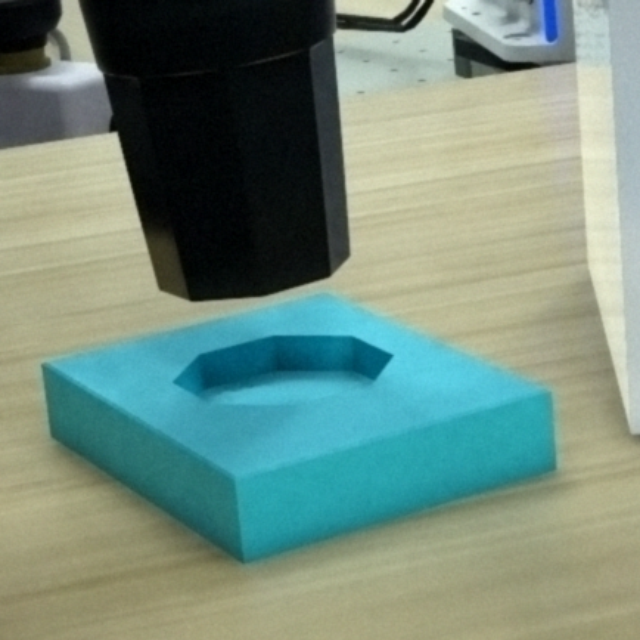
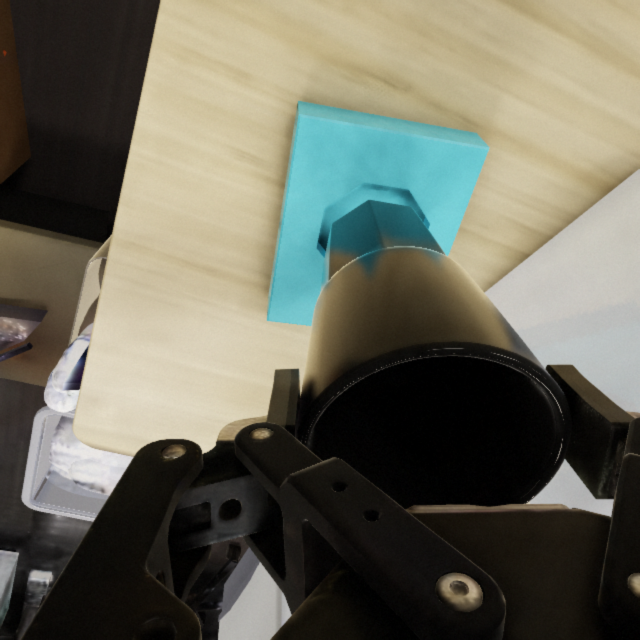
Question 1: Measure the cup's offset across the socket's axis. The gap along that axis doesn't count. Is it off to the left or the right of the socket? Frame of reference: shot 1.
left
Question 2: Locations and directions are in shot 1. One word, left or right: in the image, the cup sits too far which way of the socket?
left
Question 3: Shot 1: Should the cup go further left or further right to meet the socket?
right
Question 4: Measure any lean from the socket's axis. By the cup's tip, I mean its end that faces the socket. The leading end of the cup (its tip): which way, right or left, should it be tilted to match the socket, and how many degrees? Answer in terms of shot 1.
Left, 4°
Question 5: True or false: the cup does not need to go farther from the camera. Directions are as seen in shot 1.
True
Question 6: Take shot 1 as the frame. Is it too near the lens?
No
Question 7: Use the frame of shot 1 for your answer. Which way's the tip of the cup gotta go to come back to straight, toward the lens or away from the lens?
Away
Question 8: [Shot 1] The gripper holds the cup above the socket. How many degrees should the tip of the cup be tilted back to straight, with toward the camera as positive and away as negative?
-2°
